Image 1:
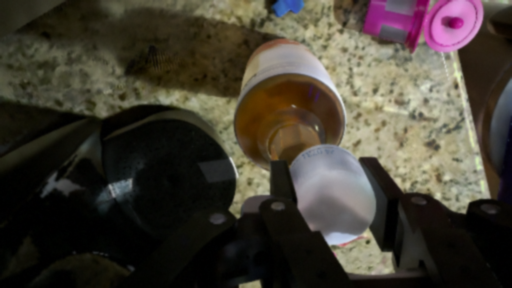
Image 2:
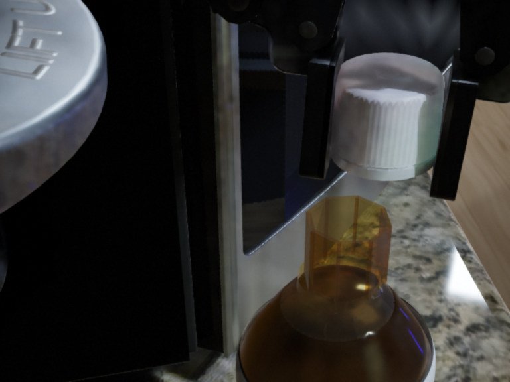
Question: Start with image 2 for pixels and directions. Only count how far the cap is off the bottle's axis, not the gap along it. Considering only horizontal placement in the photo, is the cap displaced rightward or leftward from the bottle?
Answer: It's displaced rightward.

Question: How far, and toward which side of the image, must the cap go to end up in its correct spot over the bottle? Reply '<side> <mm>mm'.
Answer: left 9mm

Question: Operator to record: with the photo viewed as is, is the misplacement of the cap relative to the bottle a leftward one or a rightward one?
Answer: Rightward

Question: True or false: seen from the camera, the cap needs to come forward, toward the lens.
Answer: True

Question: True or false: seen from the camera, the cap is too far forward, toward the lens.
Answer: False
